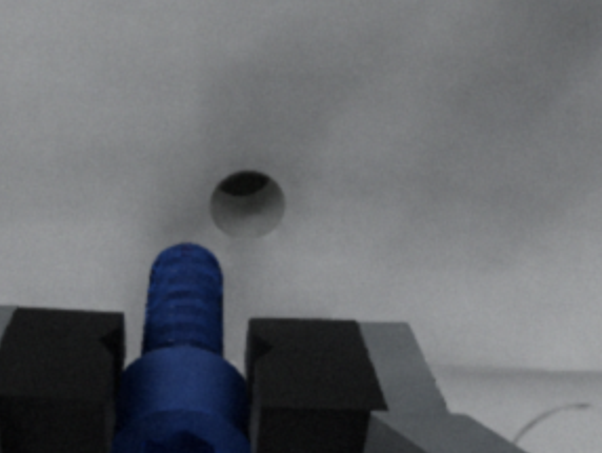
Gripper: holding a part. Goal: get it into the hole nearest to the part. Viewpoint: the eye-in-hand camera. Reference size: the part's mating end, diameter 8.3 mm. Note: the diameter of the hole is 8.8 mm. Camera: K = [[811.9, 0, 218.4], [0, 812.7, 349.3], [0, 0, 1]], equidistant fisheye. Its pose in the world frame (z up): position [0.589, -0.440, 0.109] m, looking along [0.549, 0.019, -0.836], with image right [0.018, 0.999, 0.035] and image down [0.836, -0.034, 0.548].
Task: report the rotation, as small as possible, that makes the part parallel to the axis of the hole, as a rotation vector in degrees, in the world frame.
[-1, -6, 0]
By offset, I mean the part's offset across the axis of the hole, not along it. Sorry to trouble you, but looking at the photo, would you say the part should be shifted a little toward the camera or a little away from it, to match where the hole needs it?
toward
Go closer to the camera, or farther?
Closer.
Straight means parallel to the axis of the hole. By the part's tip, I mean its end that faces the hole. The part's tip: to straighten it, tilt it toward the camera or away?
Away, by 6°.
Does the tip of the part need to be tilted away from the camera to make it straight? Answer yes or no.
yes
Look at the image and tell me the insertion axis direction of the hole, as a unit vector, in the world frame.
[0.00, 0.00, -1.00]
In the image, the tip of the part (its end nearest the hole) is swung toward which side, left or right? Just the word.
right
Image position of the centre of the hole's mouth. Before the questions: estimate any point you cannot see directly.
(247, 206)
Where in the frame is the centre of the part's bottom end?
(186, 273)
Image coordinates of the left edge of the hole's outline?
(210, 209)
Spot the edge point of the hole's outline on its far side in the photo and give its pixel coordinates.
(249, 240)
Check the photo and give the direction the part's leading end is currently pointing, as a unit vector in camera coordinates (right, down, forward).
[-0.01, -0.64, 0.77]
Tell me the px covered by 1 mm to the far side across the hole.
7.6
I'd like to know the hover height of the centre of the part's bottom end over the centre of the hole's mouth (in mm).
8.4
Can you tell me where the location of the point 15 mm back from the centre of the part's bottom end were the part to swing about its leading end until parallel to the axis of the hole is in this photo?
(187, 345)
